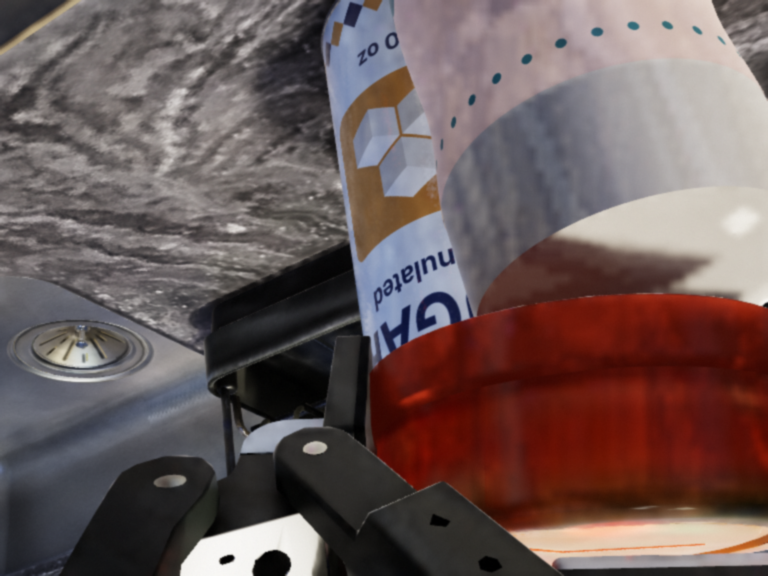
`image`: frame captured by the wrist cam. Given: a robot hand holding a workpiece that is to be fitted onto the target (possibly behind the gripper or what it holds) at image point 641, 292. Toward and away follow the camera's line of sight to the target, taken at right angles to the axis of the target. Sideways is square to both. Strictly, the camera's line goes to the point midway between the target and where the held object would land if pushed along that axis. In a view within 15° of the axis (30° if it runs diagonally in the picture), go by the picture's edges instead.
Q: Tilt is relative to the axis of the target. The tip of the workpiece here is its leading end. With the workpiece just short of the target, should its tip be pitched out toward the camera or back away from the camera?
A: Back away from the camera

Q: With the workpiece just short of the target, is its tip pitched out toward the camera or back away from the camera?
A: Out toward the camera

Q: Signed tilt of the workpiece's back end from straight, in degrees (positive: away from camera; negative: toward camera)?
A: +4°

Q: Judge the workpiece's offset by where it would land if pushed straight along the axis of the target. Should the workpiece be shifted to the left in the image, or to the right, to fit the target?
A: It should be shifted to the right.

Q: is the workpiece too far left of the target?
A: yes

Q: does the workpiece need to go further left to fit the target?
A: no

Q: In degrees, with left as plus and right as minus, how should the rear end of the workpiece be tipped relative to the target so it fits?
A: -8°

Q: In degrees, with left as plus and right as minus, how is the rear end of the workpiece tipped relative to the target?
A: +8°

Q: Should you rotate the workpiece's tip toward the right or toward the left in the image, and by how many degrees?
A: Toward the left, 8°
